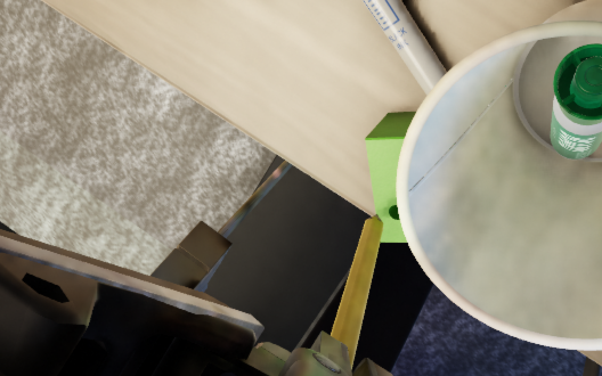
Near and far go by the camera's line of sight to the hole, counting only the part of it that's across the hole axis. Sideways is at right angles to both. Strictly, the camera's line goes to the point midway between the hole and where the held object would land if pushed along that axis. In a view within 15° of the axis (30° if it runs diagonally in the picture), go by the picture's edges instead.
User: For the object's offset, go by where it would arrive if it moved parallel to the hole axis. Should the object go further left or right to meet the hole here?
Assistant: right
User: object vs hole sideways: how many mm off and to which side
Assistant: 5.8 mm, left
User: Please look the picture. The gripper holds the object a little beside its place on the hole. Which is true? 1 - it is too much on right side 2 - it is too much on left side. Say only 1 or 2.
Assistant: 2
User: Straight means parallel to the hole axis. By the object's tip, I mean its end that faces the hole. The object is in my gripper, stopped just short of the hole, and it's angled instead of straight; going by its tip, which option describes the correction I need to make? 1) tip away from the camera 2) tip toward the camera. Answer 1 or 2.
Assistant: 2
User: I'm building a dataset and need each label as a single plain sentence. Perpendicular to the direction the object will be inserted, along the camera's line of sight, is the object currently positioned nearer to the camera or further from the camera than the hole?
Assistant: It is positioned further from the camera.
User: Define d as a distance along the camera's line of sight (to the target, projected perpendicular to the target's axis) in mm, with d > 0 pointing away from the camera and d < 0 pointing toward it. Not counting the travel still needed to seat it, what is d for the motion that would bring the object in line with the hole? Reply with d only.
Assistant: -5.3
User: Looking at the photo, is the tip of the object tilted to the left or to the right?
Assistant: To the left.
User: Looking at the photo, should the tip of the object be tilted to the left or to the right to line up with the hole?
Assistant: To the right.
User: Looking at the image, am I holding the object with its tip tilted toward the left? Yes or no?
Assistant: Yes
